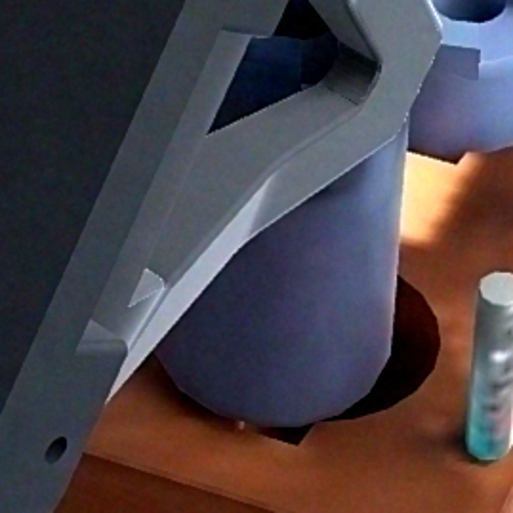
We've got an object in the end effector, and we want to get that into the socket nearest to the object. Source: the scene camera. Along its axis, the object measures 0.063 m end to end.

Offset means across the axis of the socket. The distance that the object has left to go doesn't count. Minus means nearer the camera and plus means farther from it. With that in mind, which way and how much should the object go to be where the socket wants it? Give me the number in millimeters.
+1.9 mm
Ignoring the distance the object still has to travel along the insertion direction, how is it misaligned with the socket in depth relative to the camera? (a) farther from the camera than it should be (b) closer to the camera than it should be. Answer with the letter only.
b
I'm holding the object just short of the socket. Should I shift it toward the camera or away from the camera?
I should shift it away from the camera.
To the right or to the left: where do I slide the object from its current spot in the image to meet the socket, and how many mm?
To the right, 6.0 mm
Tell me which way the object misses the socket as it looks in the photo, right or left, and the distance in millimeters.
Left, 6.0 millimeters
